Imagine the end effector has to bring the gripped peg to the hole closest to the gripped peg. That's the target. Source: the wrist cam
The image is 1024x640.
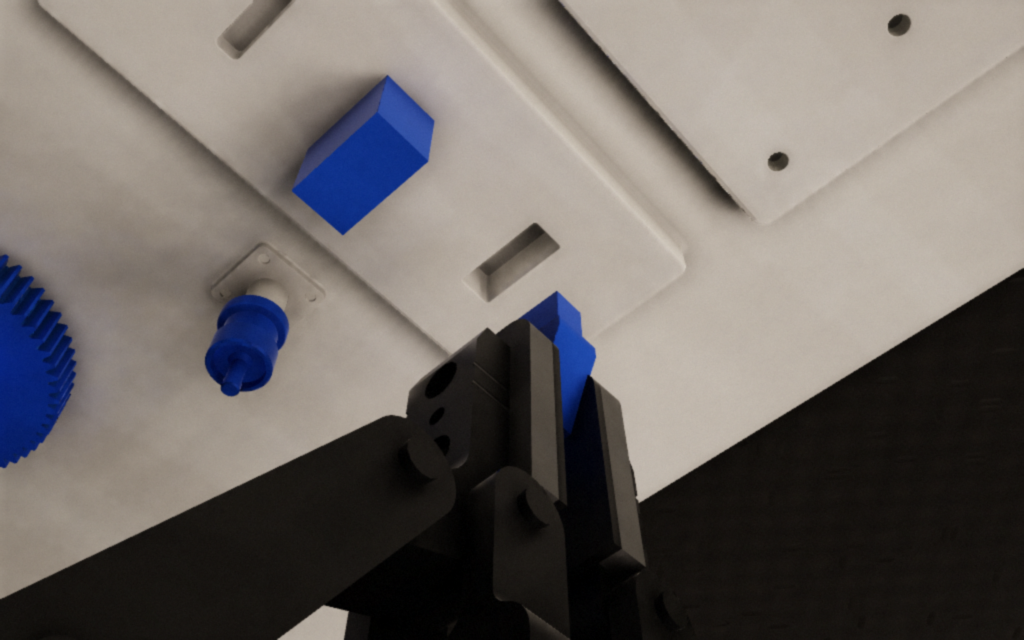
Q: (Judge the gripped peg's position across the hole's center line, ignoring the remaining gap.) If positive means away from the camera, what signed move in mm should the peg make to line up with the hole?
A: +2 mm
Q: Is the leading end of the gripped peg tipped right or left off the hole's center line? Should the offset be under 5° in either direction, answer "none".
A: none
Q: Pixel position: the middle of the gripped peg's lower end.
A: [528, 331]
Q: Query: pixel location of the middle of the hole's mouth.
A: [510, 263]
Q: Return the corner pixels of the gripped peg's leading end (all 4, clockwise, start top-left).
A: [477, 348], [556, 290], [580, 313], [501, 369]
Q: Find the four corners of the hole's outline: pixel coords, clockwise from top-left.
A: [461, 280], [535, 221], [560, 247], [487, 303]
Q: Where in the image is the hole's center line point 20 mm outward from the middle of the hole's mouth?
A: [510, 322]
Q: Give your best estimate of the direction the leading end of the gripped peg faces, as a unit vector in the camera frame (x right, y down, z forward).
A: [0.01, -0.58, 0.81]
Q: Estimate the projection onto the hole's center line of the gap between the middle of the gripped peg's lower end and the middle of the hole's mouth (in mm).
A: 26 mm
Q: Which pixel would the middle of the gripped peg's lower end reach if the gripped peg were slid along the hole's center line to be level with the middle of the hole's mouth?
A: [526, 255]
